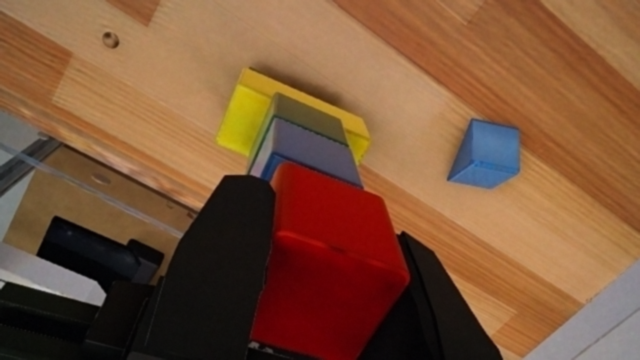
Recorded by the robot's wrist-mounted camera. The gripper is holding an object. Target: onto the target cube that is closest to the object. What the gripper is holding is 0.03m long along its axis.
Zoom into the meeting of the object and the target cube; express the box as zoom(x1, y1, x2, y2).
zoom(210, 10, 460, 260)
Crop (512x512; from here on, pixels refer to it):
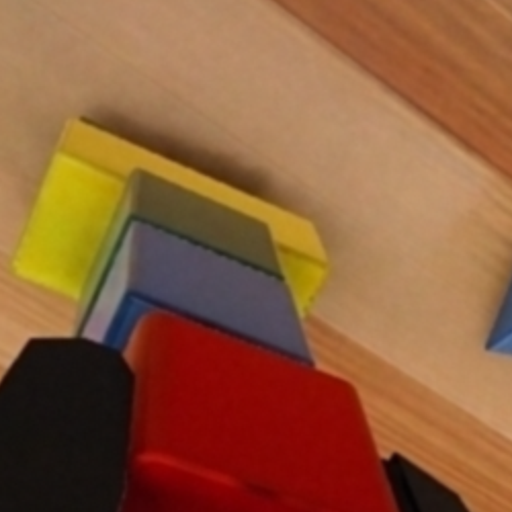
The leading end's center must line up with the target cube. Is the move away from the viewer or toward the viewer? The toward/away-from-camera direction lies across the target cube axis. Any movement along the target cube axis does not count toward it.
Away
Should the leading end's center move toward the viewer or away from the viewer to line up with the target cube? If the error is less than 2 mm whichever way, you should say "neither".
Away
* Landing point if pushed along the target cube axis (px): x=206, y=388
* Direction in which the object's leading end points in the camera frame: [-0.05, -0.47, 0.88]
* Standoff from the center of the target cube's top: 12.7 mm
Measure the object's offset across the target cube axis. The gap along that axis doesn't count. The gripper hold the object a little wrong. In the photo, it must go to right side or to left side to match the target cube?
Left side
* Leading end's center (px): x=210, y=437
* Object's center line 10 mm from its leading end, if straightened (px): x=214, y=482
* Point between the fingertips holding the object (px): x=214, y=478
